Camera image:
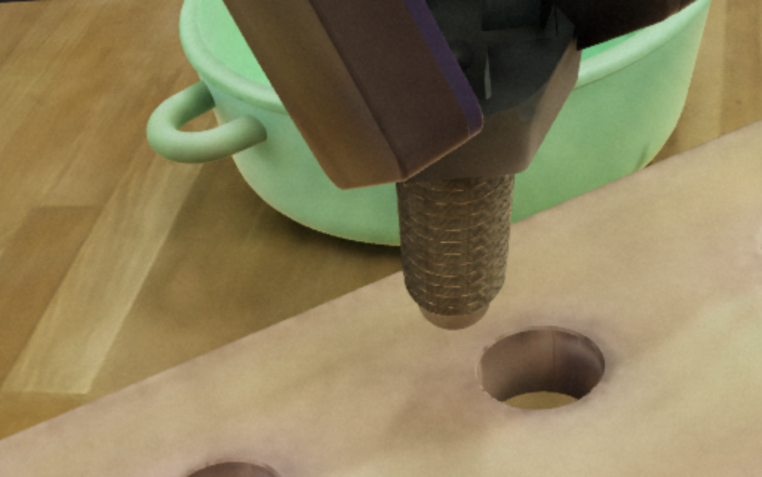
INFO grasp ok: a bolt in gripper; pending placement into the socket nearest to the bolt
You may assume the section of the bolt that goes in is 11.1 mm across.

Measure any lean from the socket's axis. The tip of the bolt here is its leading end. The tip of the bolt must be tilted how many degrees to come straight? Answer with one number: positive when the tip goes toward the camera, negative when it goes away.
+26.1°
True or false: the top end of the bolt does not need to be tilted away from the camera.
False
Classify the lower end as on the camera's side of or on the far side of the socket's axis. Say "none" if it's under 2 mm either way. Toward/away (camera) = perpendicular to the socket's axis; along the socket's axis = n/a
Far side
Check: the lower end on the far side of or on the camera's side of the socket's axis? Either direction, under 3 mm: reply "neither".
Far side
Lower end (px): (453, 300)
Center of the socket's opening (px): (539, 366)
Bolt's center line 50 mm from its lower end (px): (454, 31)
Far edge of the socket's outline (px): (535, 327)
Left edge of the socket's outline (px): (477, 370)
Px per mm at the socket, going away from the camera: 5.7
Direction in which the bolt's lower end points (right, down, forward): [0.17, 0.34, 0.93]
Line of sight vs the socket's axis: 48.5 degrees
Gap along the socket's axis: 0.78 cm
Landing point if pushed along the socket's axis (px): (458, 350)
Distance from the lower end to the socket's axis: 1.00 cm
